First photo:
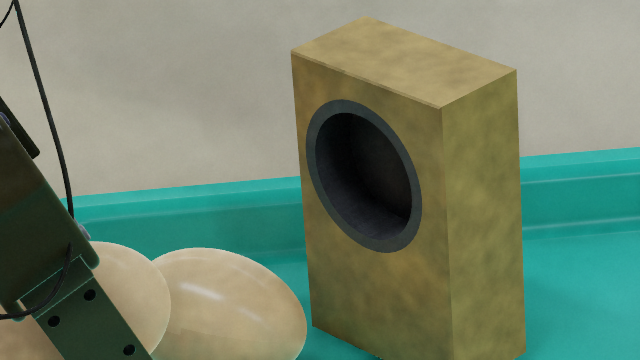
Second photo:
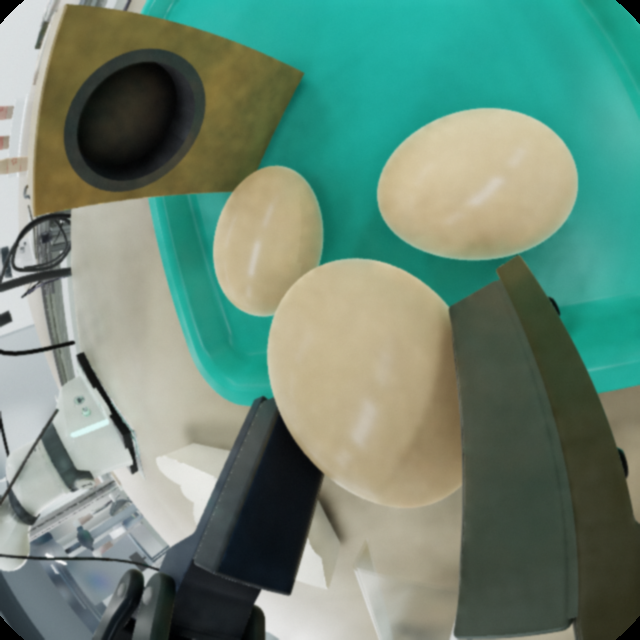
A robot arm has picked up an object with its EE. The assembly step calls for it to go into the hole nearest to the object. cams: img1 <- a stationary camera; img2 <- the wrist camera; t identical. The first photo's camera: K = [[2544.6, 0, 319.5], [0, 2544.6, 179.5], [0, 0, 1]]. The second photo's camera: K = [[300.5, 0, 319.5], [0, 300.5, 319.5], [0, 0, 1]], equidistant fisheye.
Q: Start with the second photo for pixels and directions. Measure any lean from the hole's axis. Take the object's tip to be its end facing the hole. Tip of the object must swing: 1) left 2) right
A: 1
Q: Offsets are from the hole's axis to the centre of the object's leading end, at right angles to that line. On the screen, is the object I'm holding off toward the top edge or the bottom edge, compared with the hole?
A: bottom
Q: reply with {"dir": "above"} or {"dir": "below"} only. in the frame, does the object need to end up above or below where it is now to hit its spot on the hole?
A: {"dir": "above"}
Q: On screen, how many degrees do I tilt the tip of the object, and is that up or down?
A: 18°, down
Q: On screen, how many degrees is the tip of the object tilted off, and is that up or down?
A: 18°, up
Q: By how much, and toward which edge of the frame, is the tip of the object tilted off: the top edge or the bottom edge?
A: 18° toward the top edge
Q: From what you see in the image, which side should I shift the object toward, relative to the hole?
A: The left
